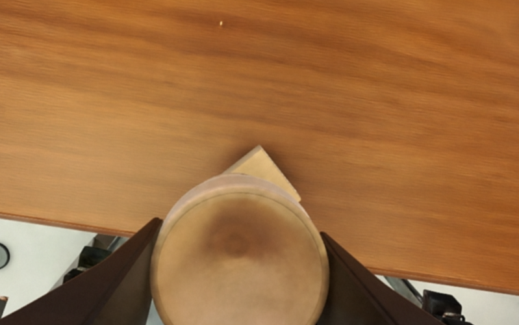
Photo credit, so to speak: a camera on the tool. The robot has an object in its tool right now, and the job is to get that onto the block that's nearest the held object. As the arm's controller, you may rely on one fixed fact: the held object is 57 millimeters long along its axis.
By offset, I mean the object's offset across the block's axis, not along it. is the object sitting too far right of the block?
no
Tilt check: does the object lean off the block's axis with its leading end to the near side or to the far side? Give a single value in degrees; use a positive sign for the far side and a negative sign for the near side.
+5.0
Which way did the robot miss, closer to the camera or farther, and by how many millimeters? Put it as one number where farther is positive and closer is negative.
+6.3 mm
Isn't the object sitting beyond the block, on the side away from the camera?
Yes
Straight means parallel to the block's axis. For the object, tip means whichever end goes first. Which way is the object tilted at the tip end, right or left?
Left
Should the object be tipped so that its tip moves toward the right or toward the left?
Its tip should move toward the right.
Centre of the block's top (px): (255, 194)
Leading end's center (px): (233, 225)
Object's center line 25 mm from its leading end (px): (235, 242)
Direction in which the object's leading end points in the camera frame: [0.00, 0.00, 1.00]
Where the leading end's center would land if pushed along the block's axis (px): (233, 211)
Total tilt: 5.2°
